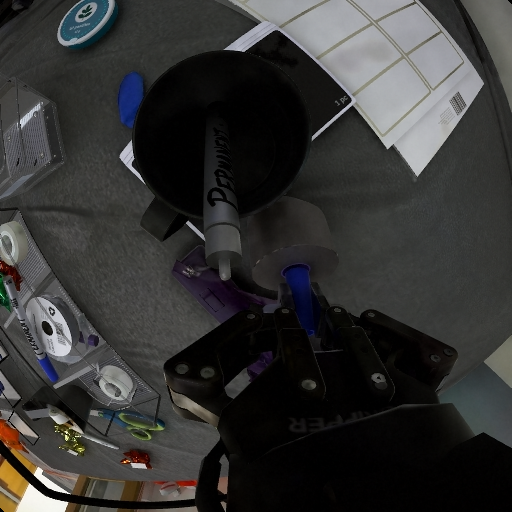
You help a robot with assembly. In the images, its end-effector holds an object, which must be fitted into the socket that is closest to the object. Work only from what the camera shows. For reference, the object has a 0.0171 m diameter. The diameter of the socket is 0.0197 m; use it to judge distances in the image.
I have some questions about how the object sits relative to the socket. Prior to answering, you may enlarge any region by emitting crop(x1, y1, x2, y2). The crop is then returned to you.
crop(250, 240, 350, 340)
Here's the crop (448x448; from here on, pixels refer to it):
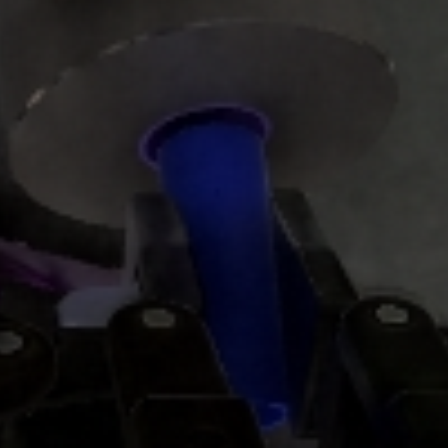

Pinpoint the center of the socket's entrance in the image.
(205, 140)

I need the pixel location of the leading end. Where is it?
(210, 151)

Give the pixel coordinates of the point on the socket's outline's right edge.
(265, 128)

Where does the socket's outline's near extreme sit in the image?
(199, 110)

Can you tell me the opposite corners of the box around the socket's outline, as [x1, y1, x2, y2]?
[145, 107, 265, 170]

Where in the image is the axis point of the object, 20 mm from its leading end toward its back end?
(222, 263)

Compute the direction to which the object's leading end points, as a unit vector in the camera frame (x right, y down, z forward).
[-0.01, -0.80, 0.60]

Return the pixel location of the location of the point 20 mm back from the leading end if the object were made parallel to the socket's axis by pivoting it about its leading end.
(232, 265)

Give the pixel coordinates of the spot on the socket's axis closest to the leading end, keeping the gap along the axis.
(207, 152)

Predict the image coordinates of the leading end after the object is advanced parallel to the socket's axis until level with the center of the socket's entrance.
(207, 139)

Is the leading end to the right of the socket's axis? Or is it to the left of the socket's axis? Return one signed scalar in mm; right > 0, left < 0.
0.4

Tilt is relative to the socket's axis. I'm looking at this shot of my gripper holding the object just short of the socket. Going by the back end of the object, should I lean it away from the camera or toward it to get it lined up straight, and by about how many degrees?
Away from the camera, 4°

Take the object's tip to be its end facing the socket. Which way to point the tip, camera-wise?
Toward the camera.

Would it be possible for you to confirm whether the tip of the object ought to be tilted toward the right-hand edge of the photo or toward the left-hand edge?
It ought to be tilted toward the left-hand edge.
